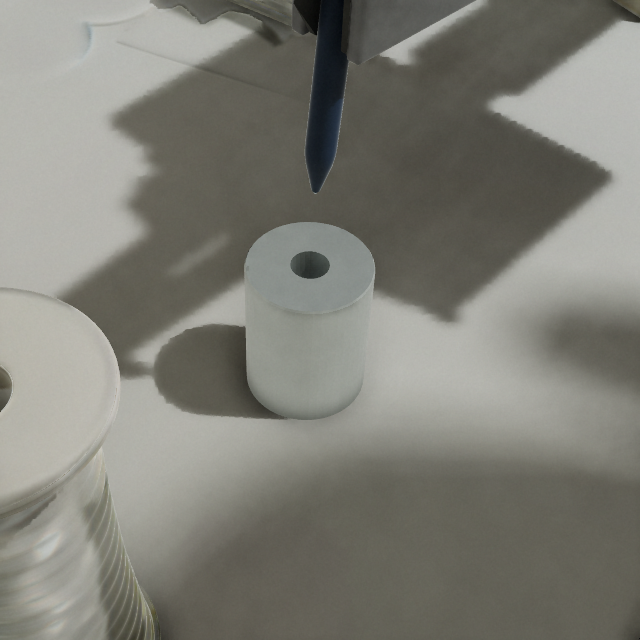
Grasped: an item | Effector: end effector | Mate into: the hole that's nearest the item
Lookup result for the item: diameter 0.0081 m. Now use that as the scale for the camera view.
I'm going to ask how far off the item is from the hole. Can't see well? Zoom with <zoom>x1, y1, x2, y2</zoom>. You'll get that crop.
<zoom>140, 40, 420, 320</zoom>
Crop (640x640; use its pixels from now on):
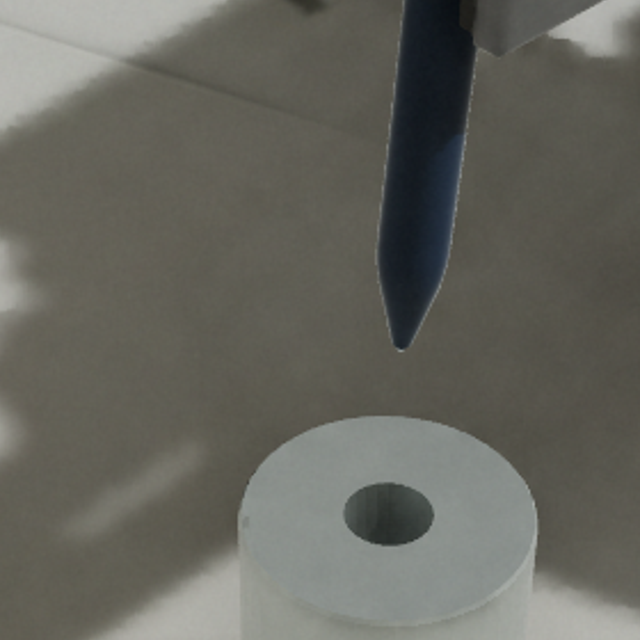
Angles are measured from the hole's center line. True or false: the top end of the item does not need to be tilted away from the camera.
True
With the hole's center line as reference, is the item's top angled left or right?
Right
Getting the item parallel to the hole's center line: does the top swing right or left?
Left
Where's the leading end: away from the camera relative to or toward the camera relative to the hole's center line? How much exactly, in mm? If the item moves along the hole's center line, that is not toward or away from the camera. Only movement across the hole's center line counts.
Toward, 3.1 mm
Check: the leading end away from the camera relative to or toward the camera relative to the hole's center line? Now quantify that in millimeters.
Toward, 3.1 mm
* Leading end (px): (400, 352)
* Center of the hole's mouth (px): (388, 513)
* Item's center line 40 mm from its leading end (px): (439, 39)
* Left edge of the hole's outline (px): (343, 511)
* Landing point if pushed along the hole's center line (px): (392, 531)
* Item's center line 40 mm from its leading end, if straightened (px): (413, 49)
